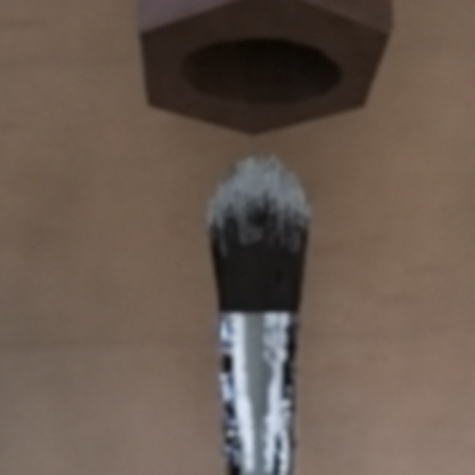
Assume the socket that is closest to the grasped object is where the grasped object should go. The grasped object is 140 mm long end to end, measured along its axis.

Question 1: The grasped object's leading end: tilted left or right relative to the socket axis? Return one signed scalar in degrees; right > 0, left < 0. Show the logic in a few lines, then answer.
Leading end at (257, 154)
20 mm back along its center line: (258, 360)
If it were straight, that would be at (260, 356)
The difference has a component of 2.6 px left
At about 10.01 px/mm, that's 2.6 / 10.01 = 0.3 mm
Its back end leans asin(0.3 / 20) = 1° that way, so its leading end points right
Final answer: +1
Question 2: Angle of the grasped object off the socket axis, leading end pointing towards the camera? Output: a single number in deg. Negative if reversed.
+17
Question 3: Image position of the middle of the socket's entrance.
(260, 73)
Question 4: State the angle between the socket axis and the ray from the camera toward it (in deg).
61°
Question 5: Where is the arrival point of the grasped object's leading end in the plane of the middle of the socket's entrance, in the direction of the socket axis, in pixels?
(256, 73)
